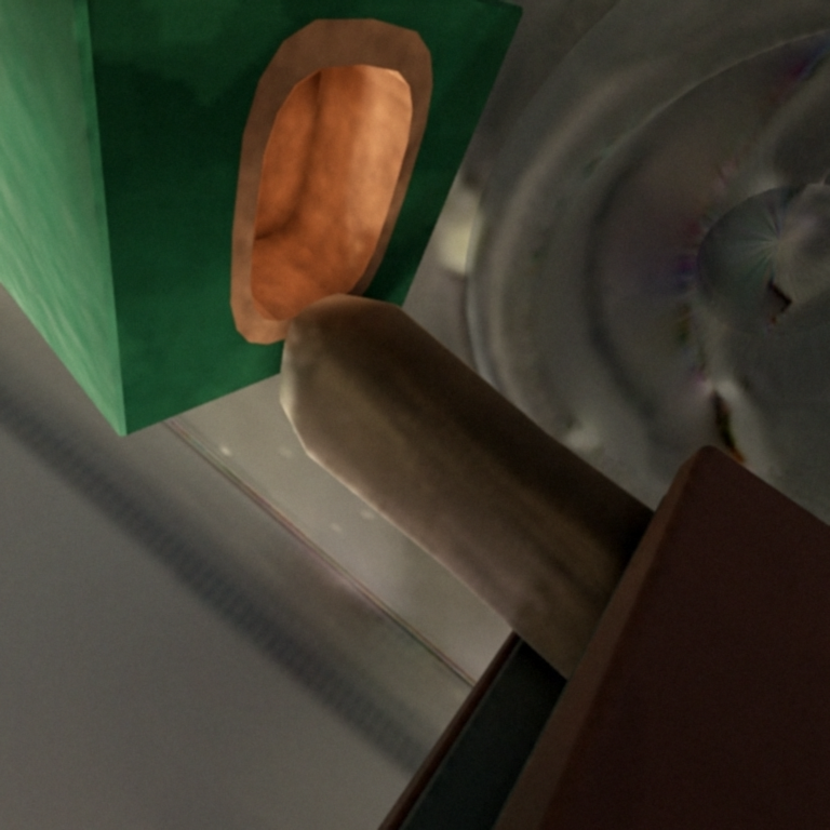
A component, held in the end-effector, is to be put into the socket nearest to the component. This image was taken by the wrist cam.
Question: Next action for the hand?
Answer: Tilt the component's tail end 5° toward the bottom of the picture, pivoting on its leading end. Move the component 13.7 mm toward the top of the picture and 15.4 mm toward the viewer. Then guide it straight in.
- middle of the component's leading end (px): (307, 348)
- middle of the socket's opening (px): (330, 212)
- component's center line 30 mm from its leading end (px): (478, 489)
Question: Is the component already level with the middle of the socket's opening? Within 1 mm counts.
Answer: yes
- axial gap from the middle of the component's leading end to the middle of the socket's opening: 0.3 mm
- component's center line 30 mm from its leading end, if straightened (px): (463, 505)
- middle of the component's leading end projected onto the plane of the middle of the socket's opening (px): (306, 346)
